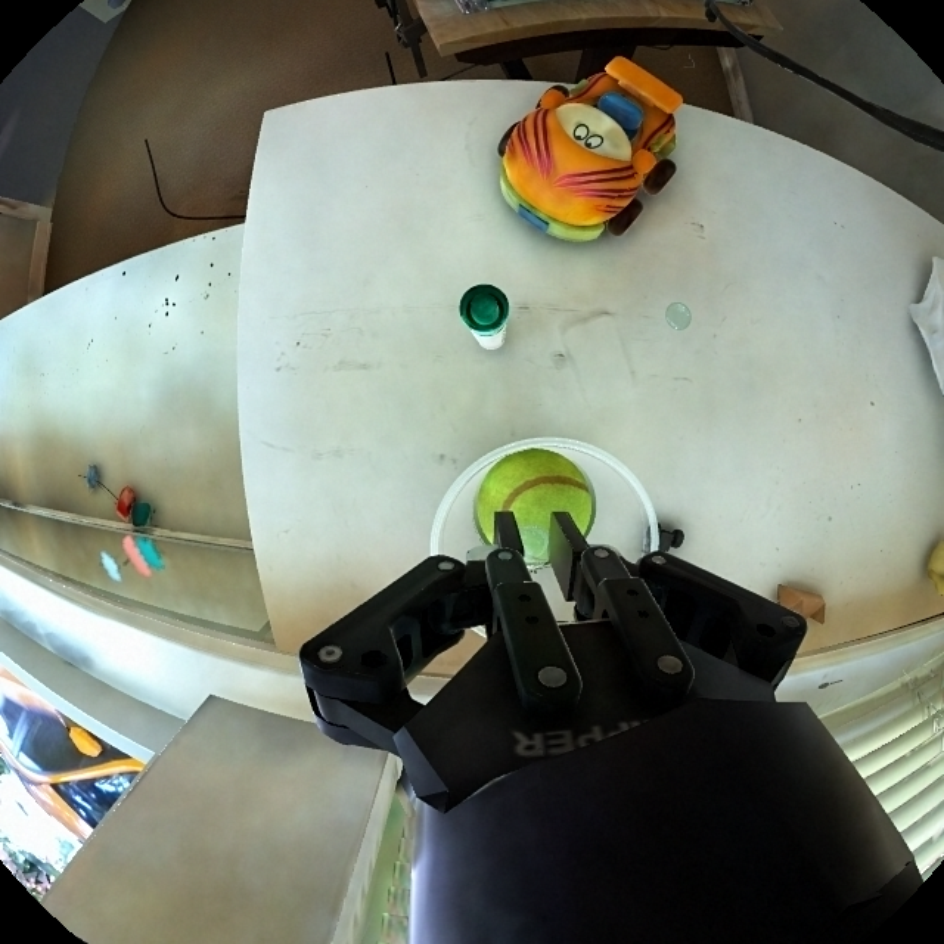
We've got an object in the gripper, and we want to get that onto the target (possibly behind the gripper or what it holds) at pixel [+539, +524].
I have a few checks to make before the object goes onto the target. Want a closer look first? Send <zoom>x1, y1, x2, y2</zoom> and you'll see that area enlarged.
<zoom>450, 440, 600, 590</zoom>
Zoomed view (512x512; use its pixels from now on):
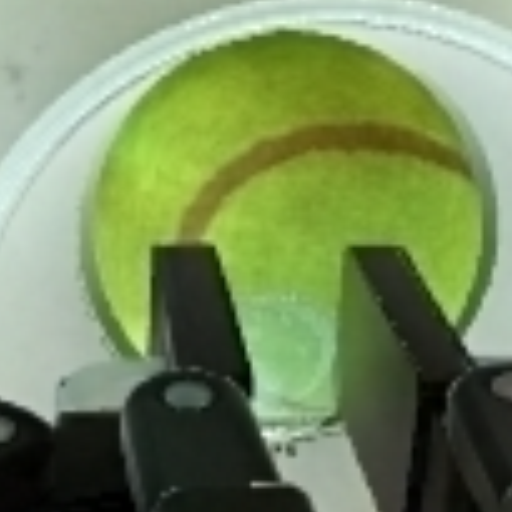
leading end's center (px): [266, 357]
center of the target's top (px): [304, 290]
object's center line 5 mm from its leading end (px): [271, 376]
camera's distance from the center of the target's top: 20.9 cm
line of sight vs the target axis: 21°
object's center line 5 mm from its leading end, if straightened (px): [268, 372]
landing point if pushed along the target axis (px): [254, 282]
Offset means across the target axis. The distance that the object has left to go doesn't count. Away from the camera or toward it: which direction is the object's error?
Toward the camera.
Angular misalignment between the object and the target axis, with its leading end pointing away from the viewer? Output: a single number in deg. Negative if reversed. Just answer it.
-7
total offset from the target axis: 7.5 mm
